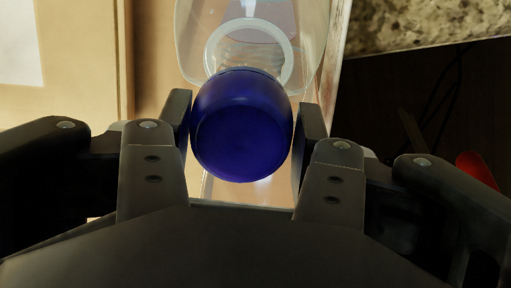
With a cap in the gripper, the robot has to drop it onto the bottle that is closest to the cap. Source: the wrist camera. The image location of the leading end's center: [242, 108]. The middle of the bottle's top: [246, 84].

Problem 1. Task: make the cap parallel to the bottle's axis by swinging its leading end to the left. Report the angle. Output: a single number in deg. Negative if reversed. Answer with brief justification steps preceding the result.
Leading end at [242, 108]
20 mm back along its center line: [240, 140]
If it were straight, that would be at [239, 143]
The difference has a component of 0.6 px to the right
At about 3.46 px/mm, that's 0.6 / 3.46 = 0.2 mm
Its rear end leans asin(0.2 / 20) = 1° that way, so its leading end points to the left
=> -1
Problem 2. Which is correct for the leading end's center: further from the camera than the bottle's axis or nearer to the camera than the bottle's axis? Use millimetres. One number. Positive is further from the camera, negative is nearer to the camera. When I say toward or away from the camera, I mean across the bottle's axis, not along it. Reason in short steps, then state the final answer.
Leading end at [242, 108], bottle at [246, 84]
Gap along the axis ≈ 14.6 mm
Pushed straight on, it lands at [244, 86]
Its miss has a component of 1.4 px further from the camera
Scale that way ≈ 2.6 px/mm
Offset = 1.4 / 2.6 = 0.5 mm
=> 0.5
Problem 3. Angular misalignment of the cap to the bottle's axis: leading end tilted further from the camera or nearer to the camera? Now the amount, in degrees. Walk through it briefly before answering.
Leading end at [242, 108]
20 mm back along its center line: [240, 140]
If it were straight, that would be at [239, 143]
The difference has a component of 2.9 px nearer to the camera
At about 2.88 px/mm, that's 2.9 / 2.88 = 1.0 mm
Its rear end leans asin(1.0 / 20) = 3° that way, so its leading end points further from the camera
=> 3° further
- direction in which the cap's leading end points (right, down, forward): [0.02, -0.46, 0.89]
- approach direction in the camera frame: [0.03, -0.51, 0.86]
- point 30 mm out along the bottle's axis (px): [243, 133]
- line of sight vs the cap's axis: 28°
